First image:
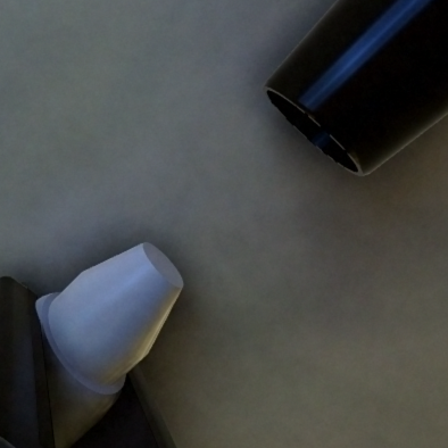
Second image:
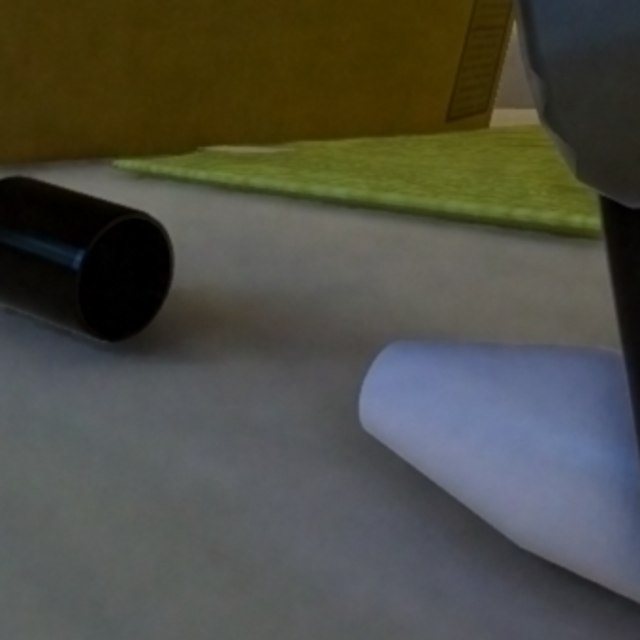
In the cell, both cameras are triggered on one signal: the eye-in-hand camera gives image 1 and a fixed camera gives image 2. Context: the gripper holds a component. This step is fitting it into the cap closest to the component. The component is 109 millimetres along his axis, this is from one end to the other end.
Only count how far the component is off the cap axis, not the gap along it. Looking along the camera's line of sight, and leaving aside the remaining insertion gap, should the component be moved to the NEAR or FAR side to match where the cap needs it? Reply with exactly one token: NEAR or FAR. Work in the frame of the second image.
NEAR
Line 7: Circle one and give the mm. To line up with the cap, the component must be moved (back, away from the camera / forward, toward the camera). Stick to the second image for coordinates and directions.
Forward, toward the camera, 1 mm
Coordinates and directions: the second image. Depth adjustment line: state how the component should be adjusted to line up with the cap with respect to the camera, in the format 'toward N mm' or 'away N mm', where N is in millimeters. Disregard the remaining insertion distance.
toward 1 mm
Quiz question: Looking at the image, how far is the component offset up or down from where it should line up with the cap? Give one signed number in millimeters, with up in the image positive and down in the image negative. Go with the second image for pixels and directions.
-1 mm
